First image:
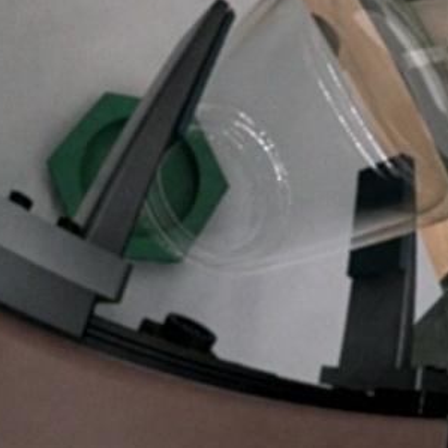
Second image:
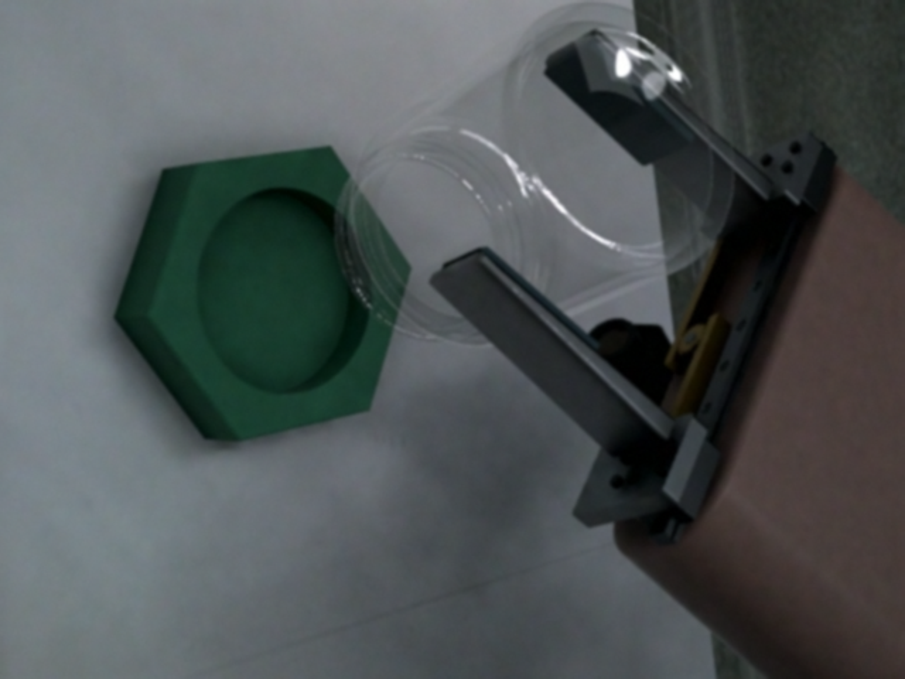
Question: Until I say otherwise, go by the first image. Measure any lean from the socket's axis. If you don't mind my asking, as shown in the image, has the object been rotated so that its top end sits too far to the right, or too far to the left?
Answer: Its top end sits 12° too far to the right.
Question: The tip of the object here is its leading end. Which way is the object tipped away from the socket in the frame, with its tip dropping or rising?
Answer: dropping
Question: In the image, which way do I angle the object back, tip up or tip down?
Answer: Tip up
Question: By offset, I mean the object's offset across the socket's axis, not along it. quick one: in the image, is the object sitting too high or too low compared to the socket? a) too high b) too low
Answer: b
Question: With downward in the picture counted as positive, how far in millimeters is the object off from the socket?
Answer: +16.7 mm
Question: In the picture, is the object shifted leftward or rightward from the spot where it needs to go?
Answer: It's shifted rightward.
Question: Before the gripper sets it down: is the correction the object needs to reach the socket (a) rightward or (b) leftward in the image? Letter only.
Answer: b
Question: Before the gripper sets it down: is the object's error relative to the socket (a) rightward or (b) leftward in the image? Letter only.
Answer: a
